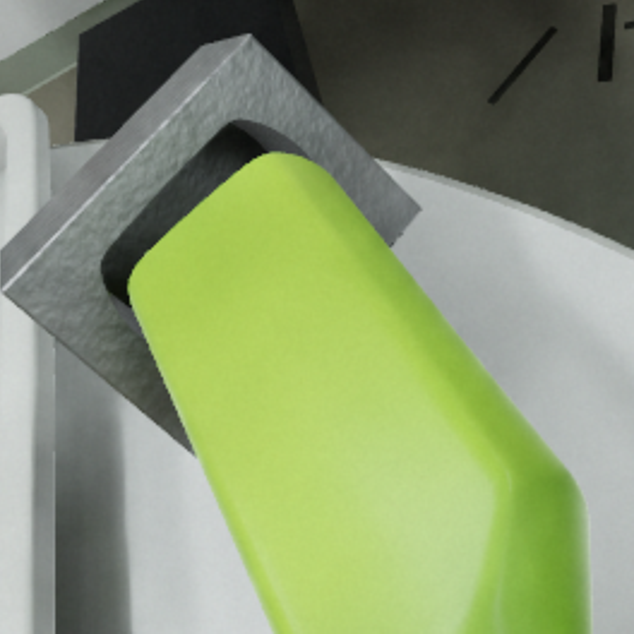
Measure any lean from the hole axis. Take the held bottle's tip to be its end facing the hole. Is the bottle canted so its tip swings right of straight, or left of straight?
Left
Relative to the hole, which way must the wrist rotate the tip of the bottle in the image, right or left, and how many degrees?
Right, 9 degrees
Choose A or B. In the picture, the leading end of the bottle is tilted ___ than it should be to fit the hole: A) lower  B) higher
B
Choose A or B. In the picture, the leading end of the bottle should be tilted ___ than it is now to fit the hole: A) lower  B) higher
A
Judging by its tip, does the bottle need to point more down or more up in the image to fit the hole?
down
